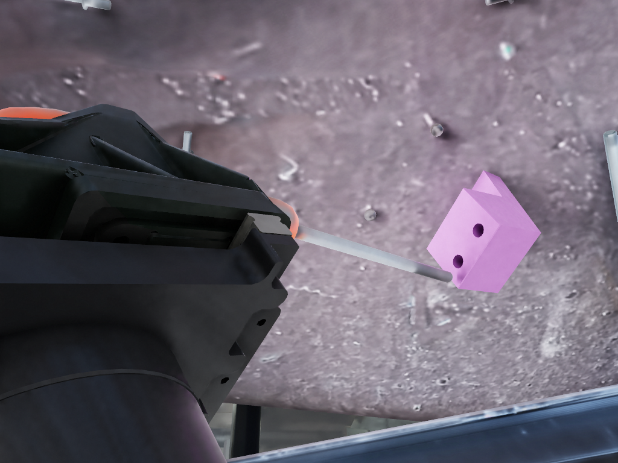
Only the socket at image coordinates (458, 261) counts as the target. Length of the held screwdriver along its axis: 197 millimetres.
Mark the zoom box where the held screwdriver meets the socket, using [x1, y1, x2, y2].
[380, 230, 480, 330]
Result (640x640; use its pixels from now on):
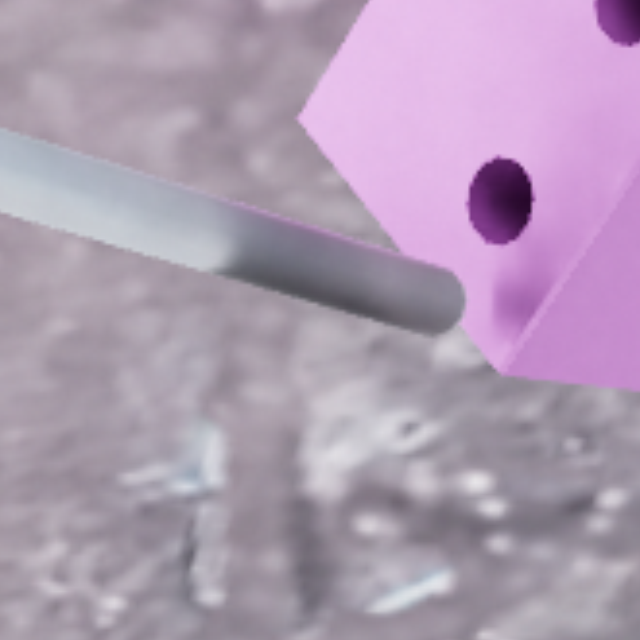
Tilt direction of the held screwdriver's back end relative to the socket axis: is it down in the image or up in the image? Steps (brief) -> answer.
Leading end at (449, 306)
30 mm back along its center line: (138, 209)
If it were straight, that would be at (125, 265)
The difference has a component of 57.6 px up in the image
At about 14.54 px/mm, that's 57.6 / 14.54 = 4.0 mm
Its back end leans asin(4.0 / 30) = 8° that way, so its leading end points down in the image
Answer: up
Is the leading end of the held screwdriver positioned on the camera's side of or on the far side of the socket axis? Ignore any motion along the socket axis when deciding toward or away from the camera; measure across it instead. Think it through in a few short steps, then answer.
Leading end at (449, 306), socket at (500, 200)
Gap along the axis ≈ 5.3 mm
Pushed straight in, it lands at (503, 313)
Its miss has a component of 17.6 px towards the camera
Scale that way ≈ 9.76 px/mm
Offset = 17.6 / 9.76 = 1.8 mm
Answer: camera's side
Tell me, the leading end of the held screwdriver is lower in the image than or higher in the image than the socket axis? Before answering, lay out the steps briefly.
Leading end at (449, 306), socket at (500, 200)
Gap along the axis ≈ 5.3 mm
Pushed straight in, it lands at (503, 313)
Its miss has a component of 110.7 px down in the image
Scale that way ≈ 13.56 px/mm
Offset = 110.7 / 13.56 = 8.2 mm
Answer: lower
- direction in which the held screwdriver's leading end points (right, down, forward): [0.83, 0.26, 0.48]
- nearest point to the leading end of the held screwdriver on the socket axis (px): (446, 193)
